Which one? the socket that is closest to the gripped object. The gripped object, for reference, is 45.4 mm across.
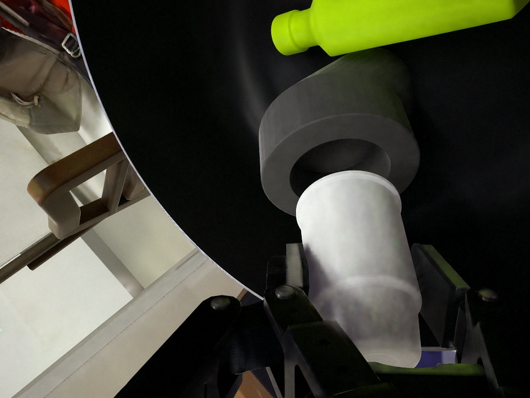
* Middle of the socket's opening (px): (339, 175)
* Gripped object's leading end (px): (347, 210)
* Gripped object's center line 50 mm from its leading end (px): (365, 309)
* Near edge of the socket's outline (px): (332, 140)
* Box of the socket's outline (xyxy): [289, 138, 390, 206]
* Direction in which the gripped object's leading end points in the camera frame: [0.02, -0.68, 0.74]
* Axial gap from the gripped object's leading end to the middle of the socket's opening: 29.1 mm
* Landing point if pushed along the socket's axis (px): (337, 162)
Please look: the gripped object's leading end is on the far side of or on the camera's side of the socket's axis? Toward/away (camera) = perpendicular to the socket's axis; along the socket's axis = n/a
Camera's side
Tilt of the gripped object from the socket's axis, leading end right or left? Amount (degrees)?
Right, 1°
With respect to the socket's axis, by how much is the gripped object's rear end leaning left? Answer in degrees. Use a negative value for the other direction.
+1
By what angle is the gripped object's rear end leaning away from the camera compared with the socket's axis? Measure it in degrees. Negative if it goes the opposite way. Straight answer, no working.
-10
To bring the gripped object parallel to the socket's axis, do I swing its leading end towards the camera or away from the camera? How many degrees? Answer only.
Towards, 10°
